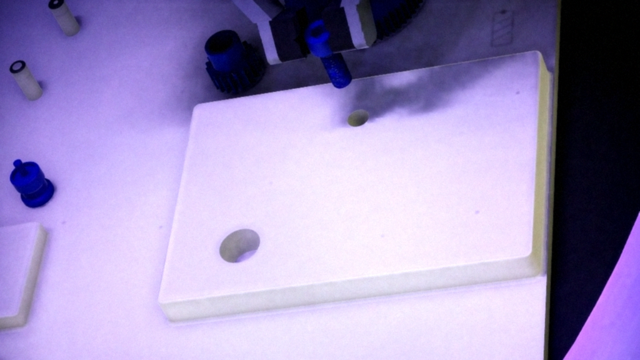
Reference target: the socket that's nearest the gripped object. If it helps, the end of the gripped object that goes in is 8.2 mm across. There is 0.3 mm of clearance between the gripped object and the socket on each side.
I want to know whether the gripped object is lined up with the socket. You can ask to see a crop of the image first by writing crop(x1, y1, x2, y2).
crop(240, 0, 410, 170)
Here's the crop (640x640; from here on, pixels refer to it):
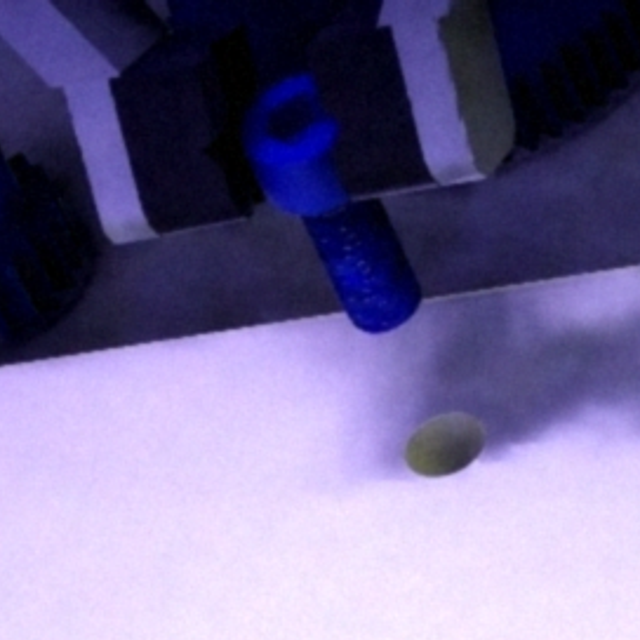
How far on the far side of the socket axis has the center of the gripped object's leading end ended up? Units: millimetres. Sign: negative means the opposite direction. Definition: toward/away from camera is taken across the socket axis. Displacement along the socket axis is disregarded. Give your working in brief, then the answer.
Lower end at (385, 304), socket at (444, 444)
Gap along the axis ≈ 24.9 mm
Pushed straight in, it lands at (458, 461)
Its miss has a component of 21.1 px closer to the camera
Scale that way ≈ 6.42 px/mm
Offset = 21.1 / 6.42 = 3.3 mm
So: -3.3
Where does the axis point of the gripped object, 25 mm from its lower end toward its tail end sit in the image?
(306, 141)
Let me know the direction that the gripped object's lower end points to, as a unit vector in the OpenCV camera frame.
[0.33, 0.63, 0.70]
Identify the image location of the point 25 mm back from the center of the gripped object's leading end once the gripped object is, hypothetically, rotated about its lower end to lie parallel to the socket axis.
(309, 140)
